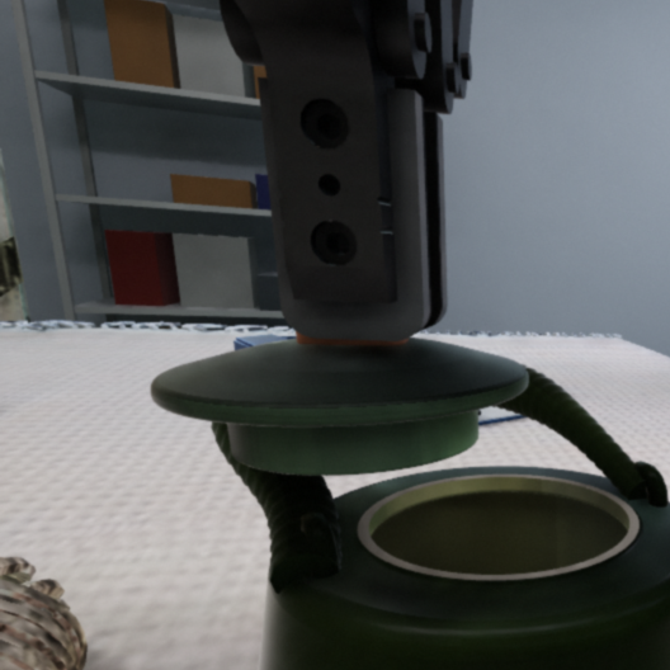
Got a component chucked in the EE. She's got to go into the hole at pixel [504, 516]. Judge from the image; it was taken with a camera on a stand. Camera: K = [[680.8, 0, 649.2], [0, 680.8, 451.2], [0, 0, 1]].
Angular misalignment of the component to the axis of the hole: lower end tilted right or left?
Right
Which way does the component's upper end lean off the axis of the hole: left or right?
Left
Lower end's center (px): (362, 440)
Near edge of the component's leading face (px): (350, 475)
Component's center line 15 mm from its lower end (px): (356, 360)
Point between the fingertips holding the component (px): (371, 286)
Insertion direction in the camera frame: [-0.07, 0.96, 0.28]
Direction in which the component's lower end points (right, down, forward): [-0.04, 0.96, 0.28]
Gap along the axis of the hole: 17.7 mm
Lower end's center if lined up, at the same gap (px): (504, 434)
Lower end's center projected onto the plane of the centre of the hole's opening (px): (367, 528)
